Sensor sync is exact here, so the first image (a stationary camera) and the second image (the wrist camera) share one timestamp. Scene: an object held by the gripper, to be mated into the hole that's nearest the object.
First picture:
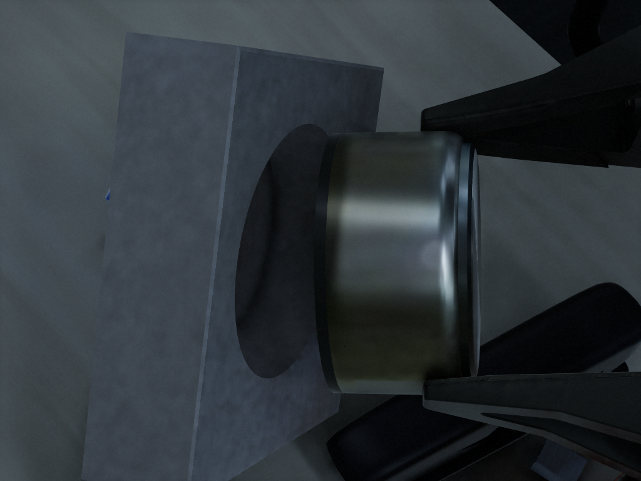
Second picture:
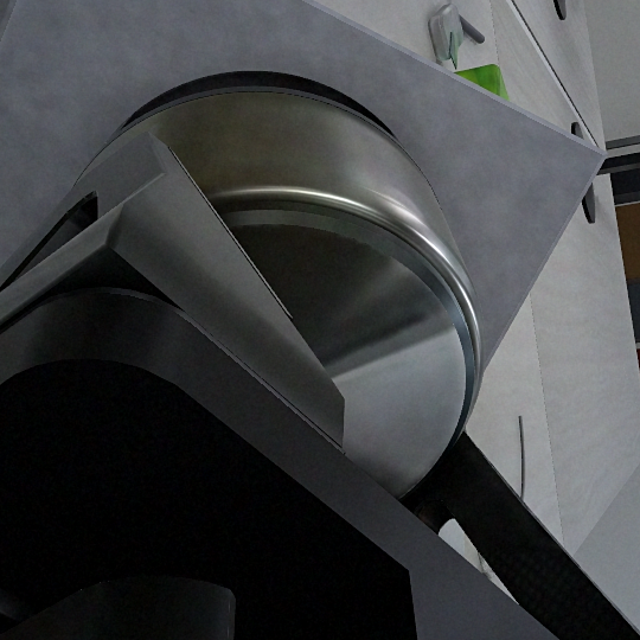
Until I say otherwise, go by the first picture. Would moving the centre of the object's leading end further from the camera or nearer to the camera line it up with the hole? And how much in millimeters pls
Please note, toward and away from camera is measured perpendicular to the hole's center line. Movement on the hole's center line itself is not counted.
further, 1 mm
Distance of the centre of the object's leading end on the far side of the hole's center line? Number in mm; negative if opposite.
-1
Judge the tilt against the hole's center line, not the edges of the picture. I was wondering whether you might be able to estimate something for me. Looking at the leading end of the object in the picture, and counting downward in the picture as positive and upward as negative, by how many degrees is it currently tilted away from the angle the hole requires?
+10.7°
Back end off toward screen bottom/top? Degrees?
Toward screen top, 10.7°
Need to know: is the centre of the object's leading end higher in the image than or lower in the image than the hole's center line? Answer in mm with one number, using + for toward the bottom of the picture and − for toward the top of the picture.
1
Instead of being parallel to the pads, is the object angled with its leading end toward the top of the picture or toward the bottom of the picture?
up
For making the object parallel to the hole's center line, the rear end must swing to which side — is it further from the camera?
no
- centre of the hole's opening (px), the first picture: (293, 251)
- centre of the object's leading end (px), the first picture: (336, 262)
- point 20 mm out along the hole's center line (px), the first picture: (360, 264)
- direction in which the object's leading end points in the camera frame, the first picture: [-0.99, 0.00, 0.17]
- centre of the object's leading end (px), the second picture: (255, 269)
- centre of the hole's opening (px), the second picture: (256, 254)
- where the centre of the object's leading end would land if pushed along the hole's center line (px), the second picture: (256, 249)
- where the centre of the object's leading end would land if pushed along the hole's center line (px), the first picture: (291, 254)
